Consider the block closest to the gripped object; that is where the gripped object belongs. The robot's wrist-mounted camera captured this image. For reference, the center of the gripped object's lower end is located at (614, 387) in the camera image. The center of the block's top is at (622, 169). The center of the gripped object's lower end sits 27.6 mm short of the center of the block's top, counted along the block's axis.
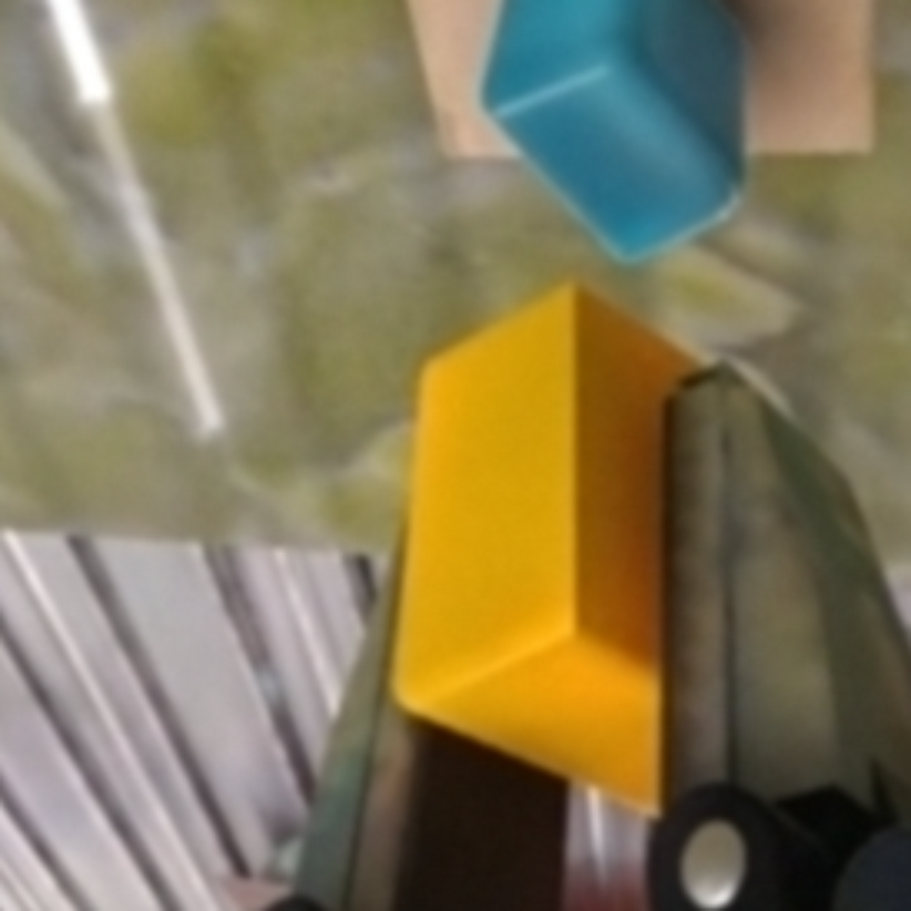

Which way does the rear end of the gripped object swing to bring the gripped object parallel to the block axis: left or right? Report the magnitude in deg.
6° left

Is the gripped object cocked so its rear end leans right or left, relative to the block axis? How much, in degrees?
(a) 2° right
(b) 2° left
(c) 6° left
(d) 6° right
d

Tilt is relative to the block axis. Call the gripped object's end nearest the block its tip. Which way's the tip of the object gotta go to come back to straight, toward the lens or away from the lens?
Away

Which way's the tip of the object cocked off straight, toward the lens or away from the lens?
Toward

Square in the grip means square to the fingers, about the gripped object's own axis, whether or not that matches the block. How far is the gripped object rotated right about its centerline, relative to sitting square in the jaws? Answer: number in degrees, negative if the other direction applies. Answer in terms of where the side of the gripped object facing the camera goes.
-6

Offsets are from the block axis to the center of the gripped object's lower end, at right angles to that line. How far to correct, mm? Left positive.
1.4 mm

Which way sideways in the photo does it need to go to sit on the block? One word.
left

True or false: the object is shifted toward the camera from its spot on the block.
False
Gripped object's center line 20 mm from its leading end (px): (620, 596)
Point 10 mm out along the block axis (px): (615, 238)
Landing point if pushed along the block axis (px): (634, 176)
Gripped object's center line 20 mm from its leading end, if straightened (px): (595, 590)
